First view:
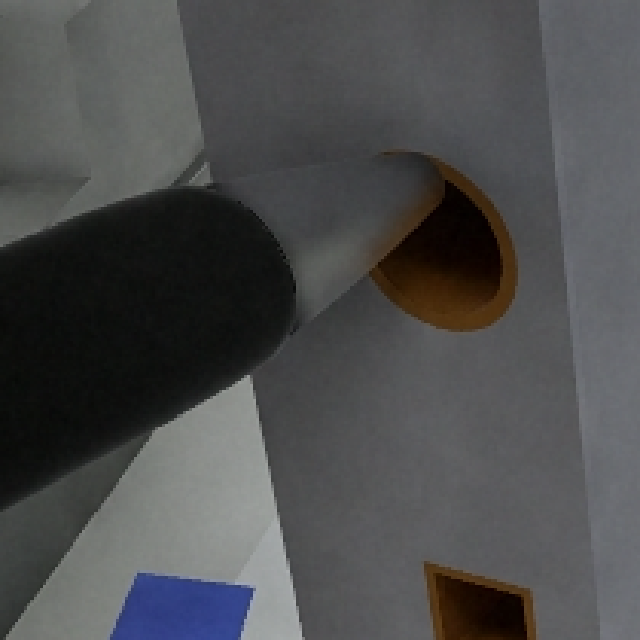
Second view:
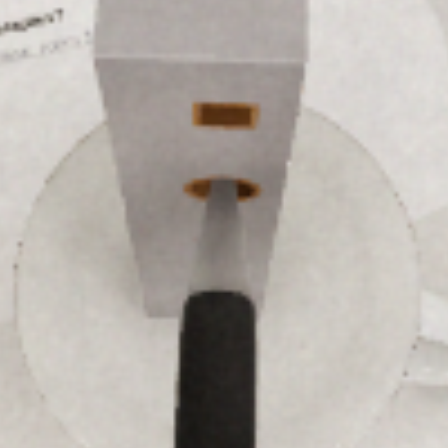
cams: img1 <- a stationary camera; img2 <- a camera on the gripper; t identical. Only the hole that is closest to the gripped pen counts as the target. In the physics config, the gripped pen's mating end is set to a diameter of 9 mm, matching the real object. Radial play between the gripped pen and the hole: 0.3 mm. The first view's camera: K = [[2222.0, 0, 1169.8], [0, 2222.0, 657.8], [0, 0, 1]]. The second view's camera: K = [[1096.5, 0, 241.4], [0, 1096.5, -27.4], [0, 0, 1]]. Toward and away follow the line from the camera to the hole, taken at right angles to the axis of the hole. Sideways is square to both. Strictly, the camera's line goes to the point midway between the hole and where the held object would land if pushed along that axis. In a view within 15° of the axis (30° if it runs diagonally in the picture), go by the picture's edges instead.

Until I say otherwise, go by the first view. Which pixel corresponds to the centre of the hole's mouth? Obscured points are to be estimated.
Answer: (431, 243)
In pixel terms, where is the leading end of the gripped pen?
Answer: (420, 180)
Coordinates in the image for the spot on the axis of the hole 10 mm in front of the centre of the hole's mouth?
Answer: (332, 313)
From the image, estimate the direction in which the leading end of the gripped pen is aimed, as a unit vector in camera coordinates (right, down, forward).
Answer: [0.30, -0.45, 0.84]
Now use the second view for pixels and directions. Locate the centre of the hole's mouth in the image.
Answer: (222, 190)
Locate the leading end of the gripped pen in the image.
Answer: (223, 182)
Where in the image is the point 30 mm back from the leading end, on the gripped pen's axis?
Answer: (216, 390)
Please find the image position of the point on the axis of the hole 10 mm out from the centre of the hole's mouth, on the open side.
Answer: (220, 255)
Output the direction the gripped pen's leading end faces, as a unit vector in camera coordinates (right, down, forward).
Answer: [0.02, -0.80, 0.60]
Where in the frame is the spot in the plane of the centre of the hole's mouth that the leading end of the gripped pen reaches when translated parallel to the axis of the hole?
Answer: (223, 180)
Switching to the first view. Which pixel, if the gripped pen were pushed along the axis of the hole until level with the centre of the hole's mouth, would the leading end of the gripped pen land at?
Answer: (423, 179)
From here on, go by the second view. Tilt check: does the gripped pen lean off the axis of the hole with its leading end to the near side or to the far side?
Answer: far side
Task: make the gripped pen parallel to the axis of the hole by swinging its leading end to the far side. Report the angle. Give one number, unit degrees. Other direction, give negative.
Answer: -7
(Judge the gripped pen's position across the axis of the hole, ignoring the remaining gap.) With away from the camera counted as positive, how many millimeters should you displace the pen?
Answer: 4 mm
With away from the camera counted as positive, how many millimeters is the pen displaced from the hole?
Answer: -4 mm
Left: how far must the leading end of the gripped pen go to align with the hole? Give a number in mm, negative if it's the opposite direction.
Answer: 0
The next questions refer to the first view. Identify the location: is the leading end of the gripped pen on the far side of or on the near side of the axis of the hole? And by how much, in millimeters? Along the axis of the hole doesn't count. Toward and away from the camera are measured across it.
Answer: near side, 3 mm
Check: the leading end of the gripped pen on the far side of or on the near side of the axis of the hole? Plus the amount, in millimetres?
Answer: near side, 3 mm
